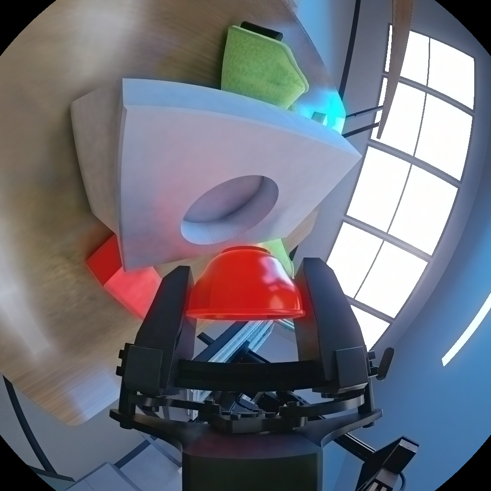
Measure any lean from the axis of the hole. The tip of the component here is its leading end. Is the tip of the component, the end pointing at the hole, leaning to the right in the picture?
Yes
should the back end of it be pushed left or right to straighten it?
right
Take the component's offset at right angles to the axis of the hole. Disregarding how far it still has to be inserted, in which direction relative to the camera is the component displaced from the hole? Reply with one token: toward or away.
away
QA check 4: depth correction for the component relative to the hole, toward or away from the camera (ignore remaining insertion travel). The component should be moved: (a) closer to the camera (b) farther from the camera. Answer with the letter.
a
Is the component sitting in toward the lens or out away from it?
out
